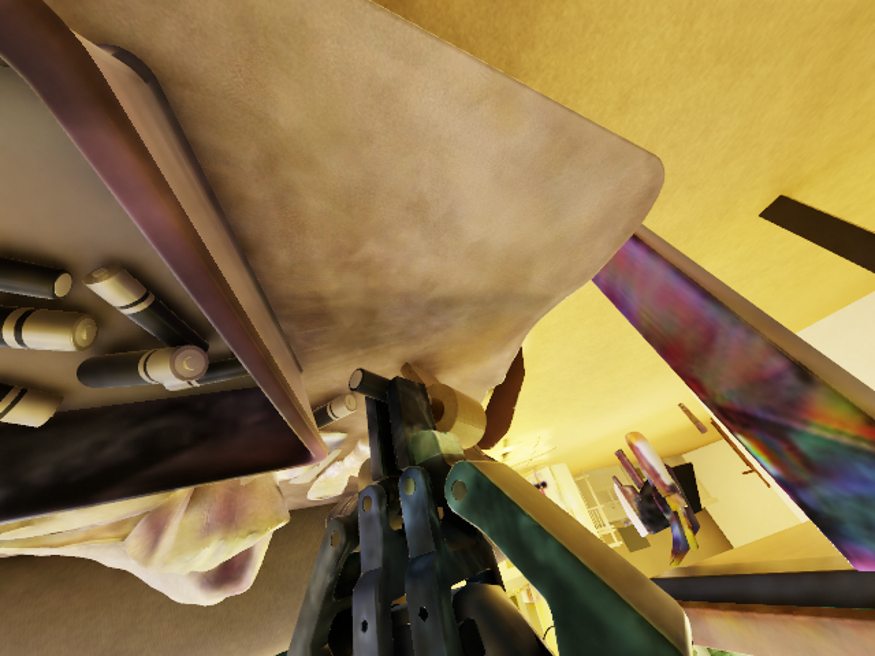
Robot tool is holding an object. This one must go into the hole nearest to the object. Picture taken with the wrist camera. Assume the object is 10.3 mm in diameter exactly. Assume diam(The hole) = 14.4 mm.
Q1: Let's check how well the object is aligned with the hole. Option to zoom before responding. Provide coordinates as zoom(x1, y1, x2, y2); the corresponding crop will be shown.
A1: zoom(340, 350, 480, 490)
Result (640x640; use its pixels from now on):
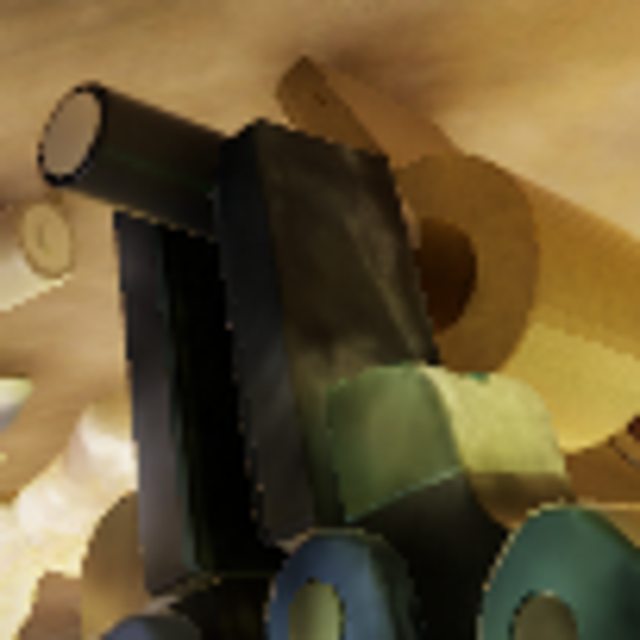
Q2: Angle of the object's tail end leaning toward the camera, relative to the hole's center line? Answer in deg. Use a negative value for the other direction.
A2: -3
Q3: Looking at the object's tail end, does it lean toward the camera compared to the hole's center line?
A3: No
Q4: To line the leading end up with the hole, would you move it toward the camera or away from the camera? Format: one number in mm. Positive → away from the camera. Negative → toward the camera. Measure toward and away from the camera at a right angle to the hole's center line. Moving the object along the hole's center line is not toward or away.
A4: 3.4
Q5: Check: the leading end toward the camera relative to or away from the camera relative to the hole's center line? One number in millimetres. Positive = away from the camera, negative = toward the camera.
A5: -3.4
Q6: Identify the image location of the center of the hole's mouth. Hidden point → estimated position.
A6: [428, 277]
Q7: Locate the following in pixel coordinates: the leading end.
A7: [391, 248]
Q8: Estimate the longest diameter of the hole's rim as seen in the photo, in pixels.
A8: 122 px
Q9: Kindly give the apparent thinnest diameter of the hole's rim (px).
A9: 92 px
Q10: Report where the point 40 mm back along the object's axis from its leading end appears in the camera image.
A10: [108, 146]
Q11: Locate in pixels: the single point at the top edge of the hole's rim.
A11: [447, 220]
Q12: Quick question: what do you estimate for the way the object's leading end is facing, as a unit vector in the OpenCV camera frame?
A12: [0.63, 0.42, 0.66]
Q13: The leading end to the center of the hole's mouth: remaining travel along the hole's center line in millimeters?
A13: 12.1 mm
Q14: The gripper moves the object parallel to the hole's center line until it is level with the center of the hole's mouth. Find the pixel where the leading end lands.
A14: [453, 271]
